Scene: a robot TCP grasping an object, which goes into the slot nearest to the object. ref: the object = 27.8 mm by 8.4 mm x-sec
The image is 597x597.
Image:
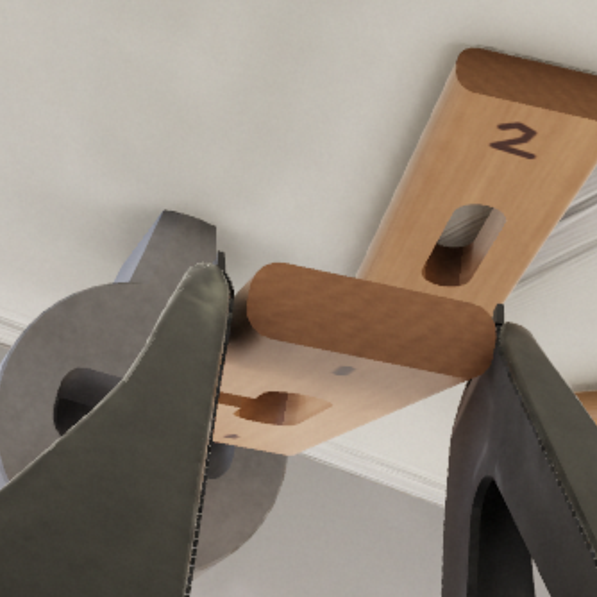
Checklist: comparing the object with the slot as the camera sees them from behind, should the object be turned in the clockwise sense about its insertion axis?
Yes

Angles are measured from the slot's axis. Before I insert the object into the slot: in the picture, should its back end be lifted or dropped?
Lifted

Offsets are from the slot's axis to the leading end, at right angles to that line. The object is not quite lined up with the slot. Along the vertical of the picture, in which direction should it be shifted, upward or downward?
Upward

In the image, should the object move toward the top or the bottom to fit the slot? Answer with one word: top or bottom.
top

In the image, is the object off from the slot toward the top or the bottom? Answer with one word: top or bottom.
bottom

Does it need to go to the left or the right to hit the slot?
left

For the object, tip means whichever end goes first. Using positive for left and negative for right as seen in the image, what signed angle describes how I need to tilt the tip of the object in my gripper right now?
9°
